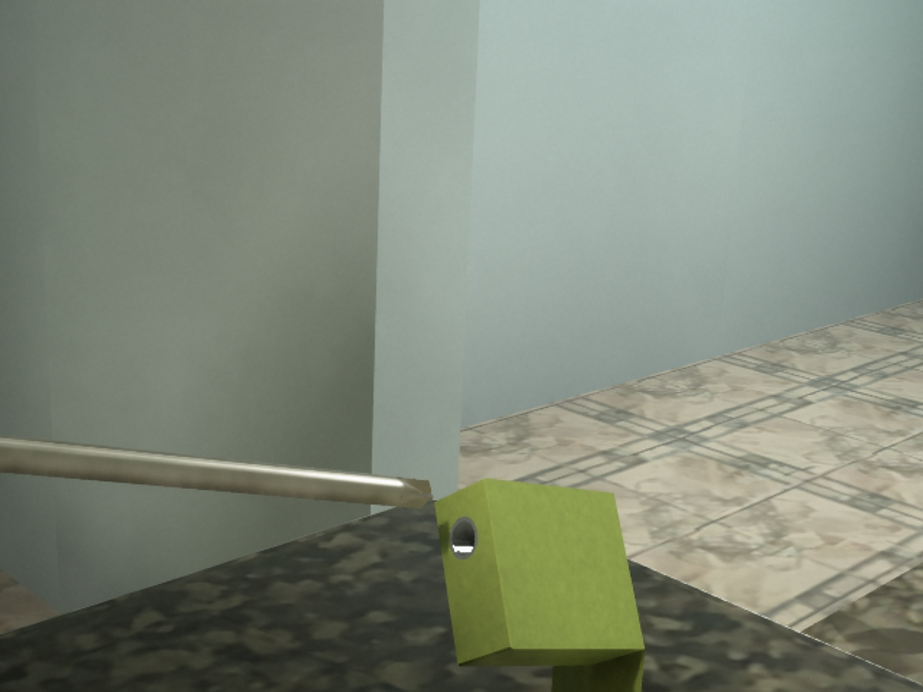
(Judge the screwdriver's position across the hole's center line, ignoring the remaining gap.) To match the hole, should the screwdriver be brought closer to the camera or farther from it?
Closer

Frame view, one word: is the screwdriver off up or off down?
up
